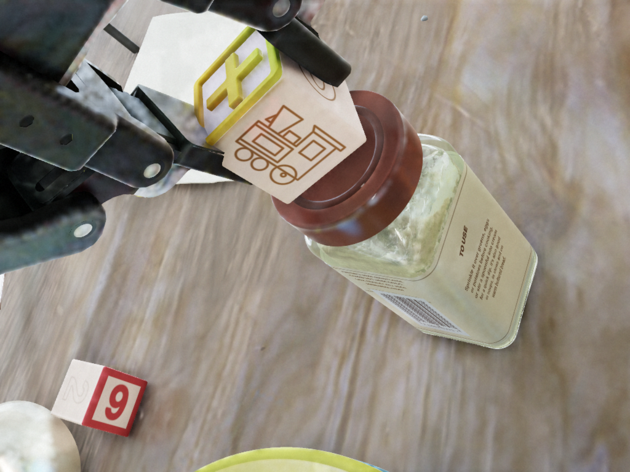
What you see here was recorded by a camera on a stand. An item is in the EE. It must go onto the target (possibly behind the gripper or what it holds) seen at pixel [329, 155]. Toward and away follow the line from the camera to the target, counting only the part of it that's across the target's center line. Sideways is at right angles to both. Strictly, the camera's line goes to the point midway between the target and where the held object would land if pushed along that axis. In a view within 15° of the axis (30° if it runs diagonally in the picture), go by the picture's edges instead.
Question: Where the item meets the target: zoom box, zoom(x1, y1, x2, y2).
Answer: zoom(180, 50, 530, 400)
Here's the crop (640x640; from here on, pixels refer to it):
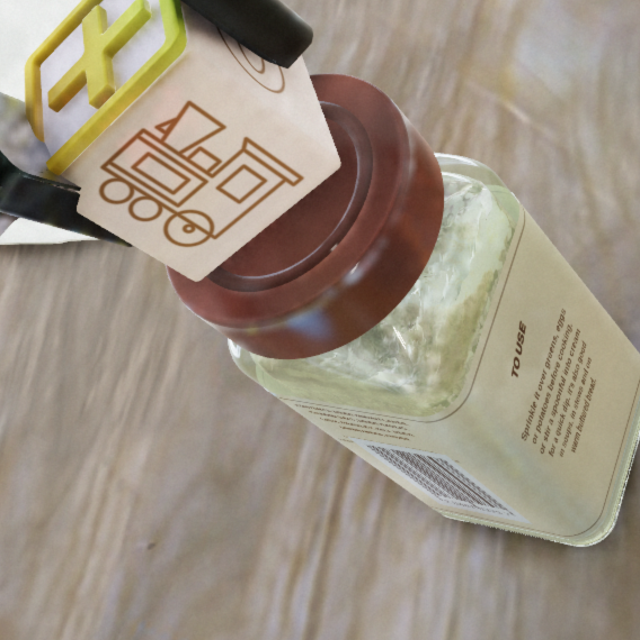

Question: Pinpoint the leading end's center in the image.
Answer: (250, 164)

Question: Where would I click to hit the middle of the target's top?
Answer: (273, 192)

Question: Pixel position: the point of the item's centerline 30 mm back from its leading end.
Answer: (93, 50)

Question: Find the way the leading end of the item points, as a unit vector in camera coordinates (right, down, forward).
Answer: [0.68, 0.41, 0.61]

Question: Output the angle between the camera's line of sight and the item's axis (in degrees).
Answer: 57°

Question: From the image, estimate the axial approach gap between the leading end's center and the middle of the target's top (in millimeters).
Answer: 10 mm

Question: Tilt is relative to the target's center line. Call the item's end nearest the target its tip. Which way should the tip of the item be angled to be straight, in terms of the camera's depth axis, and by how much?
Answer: Away from the camera, 7°

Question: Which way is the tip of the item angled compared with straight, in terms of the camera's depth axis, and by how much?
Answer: Toward the camera, 7°

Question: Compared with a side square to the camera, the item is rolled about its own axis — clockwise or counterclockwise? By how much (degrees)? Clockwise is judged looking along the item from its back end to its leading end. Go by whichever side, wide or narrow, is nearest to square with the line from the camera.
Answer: clockwise, 23°

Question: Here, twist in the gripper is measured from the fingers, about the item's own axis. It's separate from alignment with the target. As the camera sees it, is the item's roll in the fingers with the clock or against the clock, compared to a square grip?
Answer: with the clock

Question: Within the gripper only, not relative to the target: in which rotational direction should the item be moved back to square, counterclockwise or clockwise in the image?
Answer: Counterclockwise

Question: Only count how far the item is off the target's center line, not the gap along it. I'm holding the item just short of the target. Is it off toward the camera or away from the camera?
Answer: It's off toward the camera.

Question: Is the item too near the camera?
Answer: Yes

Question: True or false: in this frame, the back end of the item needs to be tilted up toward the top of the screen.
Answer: True

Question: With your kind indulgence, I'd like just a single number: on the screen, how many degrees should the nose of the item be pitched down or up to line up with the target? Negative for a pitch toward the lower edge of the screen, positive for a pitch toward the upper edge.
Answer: -6°
